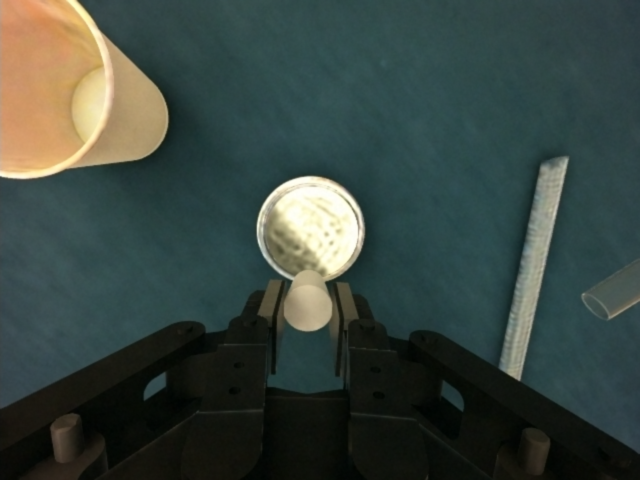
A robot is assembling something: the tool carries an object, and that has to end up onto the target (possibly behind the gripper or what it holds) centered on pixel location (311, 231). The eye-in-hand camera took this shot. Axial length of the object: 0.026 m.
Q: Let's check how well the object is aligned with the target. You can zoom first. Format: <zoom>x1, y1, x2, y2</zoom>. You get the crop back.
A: <zoom>170, 60, 470, 360</zoom>
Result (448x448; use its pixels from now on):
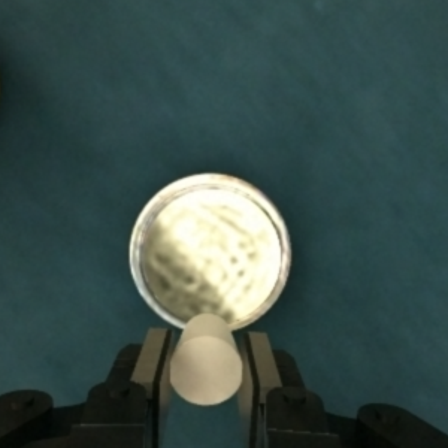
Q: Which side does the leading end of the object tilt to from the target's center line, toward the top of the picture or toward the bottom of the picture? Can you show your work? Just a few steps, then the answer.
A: Leading end at [207, 334]
20 mm back along its center line: [206, 362]
If it were straight, that would be at [207, 354]
The difference has a component of 8.2 px toward the bottom of the picture
At about 3.35 px/mm, that's 8.2 / 3.35 = 2.4 mm
Its tail end leans asin(2.4 / 20) = 7° that way, so its leading end points toward the top of the picture
=> up
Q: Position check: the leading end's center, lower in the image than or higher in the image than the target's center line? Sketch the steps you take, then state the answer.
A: Leading end at [207, 334], target at [210, 256]
Gap along the axis ≈ 32.0 mm
Pushed straight on, it lands at [206, 310]
Its miss has a component of 54.9 px toward the bottom of the picture
Scale that way ≈ 2.62 px/mm
Offset = 54.9 / 2.62 = 21.0 mm
=> lower
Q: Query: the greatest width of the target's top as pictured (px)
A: 146 px
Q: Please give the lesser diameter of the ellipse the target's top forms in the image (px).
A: 143 px
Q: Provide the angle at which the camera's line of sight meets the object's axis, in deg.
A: 23°
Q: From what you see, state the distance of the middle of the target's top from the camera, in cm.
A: 20.5 cm
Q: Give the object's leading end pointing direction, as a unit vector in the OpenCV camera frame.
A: [-0.02, -0.28, 0.96]
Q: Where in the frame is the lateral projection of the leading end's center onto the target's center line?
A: [212, 270]
